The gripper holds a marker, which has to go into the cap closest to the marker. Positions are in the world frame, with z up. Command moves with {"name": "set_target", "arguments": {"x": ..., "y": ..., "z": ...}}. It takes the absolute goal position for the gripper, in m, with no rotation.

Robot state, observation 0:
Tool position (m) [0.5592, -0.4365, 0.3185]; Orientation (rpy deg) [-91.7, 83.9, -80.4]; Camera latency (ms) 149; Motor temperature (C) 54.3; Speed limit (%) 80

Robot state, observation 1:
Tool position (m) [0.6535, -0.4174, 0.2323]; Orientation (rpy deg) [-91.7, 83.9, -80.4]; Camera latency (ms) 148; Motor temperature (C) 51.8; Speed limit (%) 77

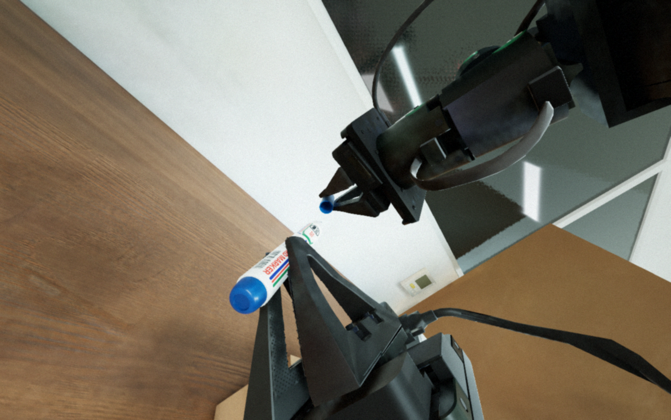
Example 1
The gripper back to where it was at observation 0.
{"name": "set_target", "arguments": {"x": 0.5592, "y": -0.4365, "z": 0.3185}}
